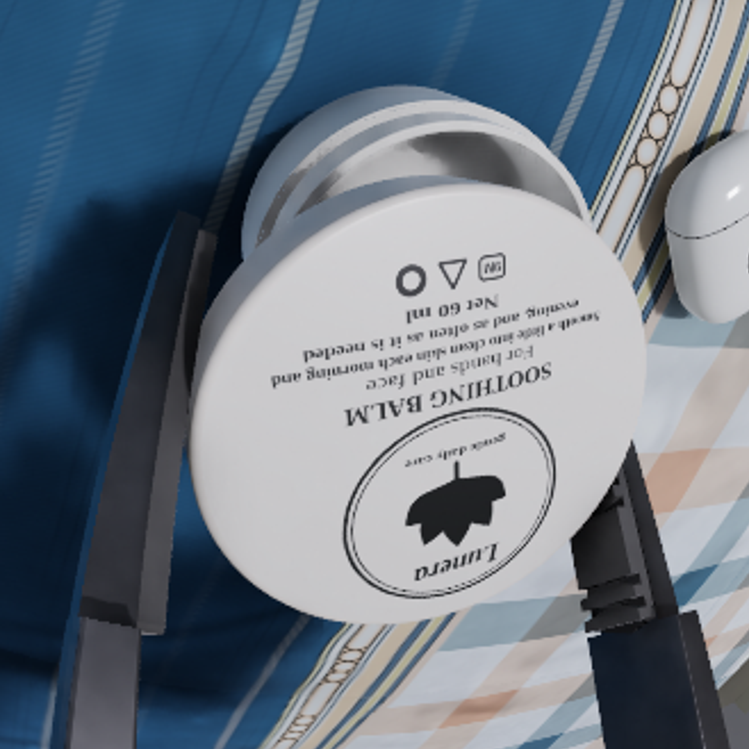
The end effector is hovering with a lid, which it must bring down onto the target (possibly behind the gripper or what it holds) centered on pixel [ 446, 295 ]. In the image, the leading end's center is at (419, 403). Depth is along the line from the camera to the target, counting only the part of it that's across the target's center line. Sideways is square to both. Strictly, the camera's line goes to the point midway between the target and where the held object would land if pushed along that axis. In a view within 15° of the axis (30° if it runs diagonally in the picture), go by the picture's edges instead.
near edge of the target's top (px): (353, 153)
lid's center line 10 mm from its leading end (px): (449, 432)
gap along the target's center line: 22.1 mm
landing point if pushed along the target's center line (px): (378, 334)
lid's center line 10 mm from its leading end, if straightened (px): (443, 443)

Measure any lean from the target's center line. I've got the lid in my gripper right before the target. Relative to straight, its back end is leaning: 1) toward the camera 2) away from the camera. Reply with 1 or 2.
1

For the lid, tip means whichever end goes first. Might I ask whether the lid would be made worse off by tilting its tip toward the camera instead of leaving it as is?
No
